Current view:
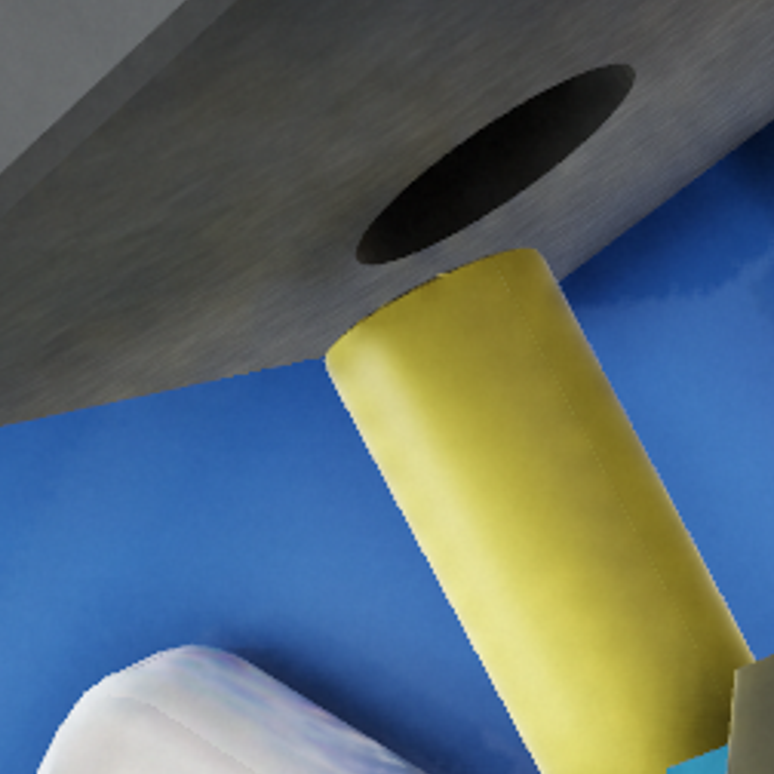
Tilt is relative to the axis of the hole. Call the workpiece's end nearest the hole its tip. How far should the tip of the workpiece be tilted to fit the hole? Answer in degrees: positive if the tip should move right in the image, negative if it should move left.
-6°

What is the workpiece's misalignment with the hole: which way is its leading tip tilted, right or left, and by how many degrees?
Right, 6 degrees

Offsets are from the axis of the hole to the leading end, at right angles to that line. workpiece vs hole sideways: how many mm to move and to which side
5.6 mm, right

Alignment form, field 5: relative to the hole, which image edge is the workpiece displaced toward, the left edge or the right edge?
Left edge

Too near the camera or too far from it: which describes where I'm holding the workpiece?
Too near the camera.
